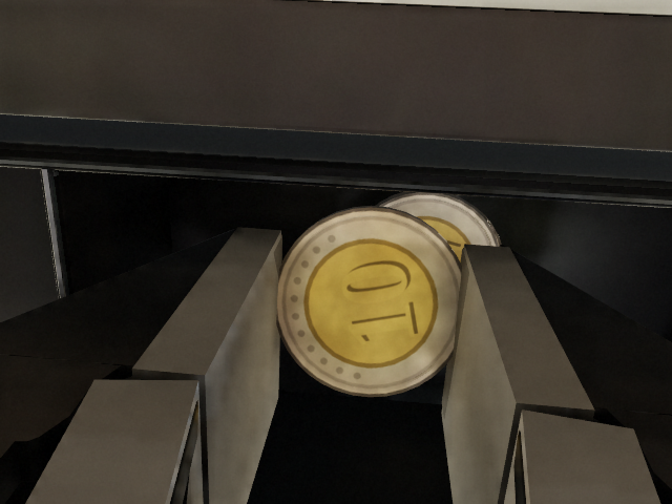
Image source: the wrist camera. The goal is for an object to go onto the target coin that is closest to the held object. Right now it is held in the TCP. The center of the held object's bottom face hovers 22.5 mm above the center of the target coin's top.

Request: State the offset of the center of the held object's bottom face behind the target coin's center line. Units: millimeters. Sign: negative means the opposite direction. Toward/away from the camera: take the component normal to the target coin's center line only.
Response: -4
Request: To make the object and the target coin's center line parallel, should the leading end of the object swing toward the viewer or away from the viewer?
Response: toward
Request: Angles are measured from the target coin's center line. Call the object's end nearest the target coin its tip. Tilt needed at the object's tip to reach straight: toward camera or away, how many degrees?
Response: Toward, 10.5°
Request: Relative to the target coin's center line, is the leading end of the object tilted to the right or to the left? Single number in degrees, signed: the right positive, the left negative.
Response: -1.3
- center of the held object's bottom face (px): [370, 301]
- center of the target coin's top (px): [422, 266]
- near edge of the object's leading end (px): [366, 205]
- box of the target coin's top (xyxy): [346, 193, 500, 333]
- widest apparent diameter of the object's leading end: 192 px
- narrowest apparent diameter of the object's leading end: 184 px
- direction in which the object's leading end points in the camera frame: [0.07, -0.18, 0.98]
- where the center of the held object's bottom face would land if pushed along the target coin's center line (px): [374, 244]
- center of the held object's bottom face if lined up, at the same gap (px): [429, 327]
